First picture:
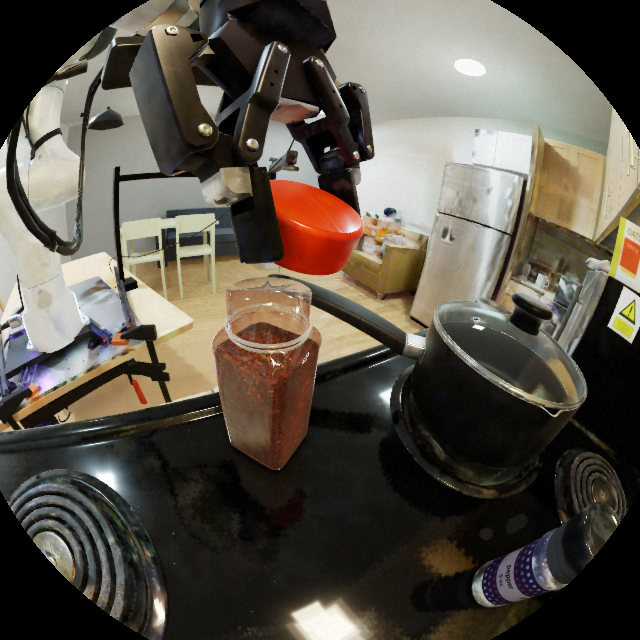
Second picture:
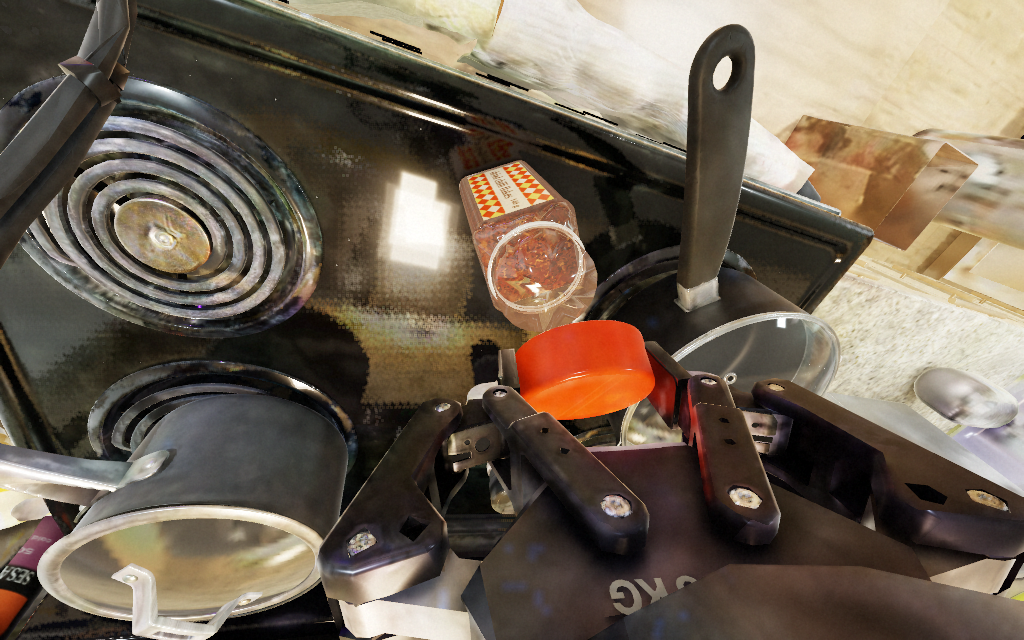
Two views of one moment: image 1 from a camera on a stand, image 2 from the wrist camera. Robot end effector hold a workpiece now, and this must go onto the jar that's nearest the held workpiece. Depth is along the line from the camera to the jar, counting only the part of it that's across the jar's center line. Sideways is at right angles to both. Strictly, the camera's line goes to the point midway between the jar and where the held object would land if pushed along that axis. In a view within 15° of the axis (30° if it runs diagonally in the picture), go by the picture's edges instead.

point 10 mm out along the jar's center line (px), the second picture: (554, 300)
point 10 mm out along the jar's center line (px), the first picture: (270, 274)
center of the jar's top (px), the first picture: (269, 290)
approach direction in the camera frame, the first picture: [-0.12, 0.87, 0.47]
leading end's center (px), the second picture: (576, 353)
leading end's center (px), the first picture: (297, 239)
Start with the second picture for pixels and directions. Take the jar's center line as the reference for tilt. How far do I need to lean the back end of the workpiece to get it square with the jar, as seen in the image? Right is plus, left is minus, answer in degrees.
14°
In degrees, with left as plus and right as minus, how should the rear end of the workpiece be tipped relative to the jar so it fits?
-14°
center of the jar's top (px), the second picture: (548, 290)
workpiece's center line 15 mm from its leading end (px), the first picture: (307, 214)
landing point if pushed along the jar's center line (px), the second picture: (556, 313)
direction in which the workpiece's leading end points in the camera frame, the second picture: [-0.10, -0.84, 0.53]
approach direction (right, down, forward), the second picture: [-0.19, -0.55, 0.81]
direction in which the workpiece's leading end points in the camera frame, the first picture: [-0.38, 0.62, 0.69]
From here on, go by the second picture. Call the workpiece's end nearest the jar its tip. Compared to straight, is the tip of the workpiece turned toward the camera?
Yes
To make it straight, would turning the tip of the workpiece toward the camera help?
No
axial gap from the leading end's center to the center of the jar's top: 32.4 mm
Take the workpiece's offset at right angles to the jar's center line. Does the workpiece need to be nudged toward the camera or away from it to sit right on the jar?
Toward it
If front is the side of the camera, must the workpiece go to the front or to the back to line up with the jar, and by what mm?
To the front, 14.9 mm.
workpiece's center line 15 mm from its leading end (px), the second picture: (583, 384)
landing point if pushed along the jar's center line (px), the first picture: (292, 296)
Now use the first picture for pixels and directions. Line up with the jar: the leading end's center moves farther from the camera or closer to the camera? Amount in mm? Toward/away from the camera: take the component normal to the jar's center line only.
7.0 mm farther
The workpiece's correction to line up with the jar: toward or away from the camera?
Away
